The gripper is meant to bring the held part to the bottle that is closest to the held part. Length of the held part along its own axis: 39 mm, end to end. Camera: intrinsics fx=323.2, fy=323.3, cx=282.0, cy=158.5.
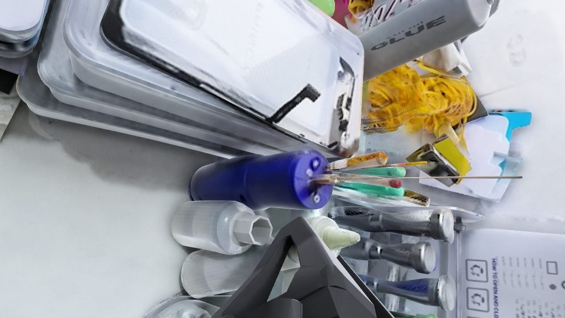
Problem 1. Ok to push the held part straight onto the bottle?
No. Swing the held part's back end 9° toward the bottom of the picture, pivoting on its leading end. Shift the held part 0.4 cm toward the top of the picture and 0.2 cm to the near side. Then slide it straight on.
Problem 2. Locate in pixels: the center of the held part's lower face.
(298, 241)
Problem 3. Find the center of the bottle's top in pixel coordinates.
(261, 230)
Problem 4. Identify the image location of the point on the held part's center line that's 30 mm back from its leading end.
(341, 237)
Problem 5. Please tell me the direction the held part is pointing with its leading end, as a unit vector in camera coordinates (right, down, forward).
[-0.64, 0.25, 0.72]
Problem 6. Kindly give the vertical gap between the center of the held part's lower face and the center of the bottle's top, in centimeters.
3.1 cm
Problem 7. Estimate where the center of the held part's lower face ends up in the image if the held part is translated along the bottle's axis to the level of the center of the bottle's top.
(263, 236)
